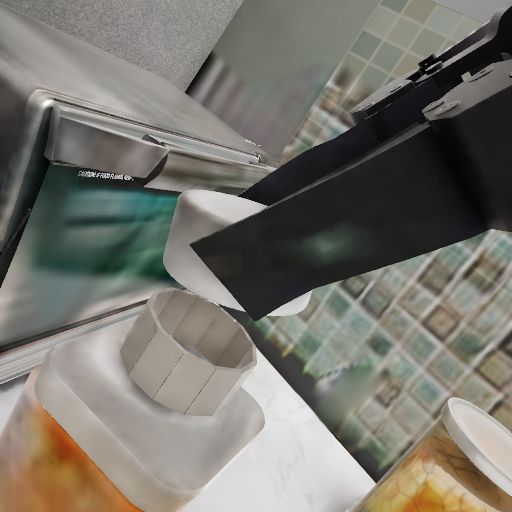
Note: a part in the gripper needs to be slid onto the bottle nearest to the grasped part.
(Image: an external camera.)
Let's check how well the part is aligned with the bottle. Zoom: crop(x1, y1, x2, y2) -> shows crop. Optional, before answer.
crop(40, 110, 330, 400)
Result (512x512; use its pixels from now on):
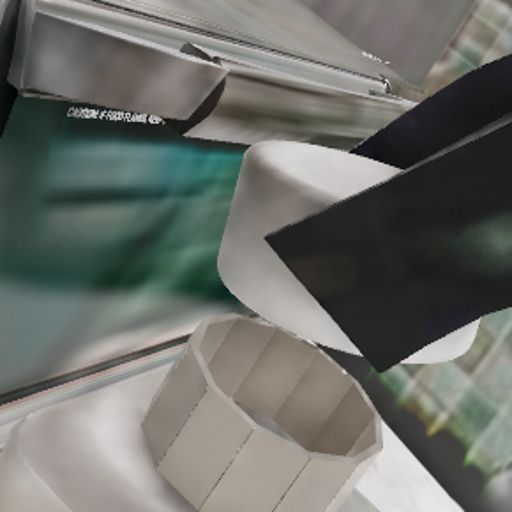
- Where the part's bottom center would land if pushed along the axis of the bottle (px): (290, 383)

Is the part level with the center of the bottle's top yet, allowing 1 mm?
No
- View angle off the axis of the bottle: 63°

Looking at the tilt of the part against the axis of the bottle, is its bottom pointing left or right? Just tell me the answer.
Right
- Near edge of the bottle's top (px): (259, 431)
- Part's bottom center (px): (344, 303)
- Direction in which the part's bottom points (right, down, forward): [-0.31, 0.91, 0.27]

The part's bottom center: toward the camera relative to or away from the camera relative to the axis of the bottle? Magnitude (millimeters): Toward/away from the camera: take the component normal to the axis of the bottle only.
0 mm
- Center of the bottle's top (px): (291, 383)
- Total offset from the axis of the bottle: 0 mm
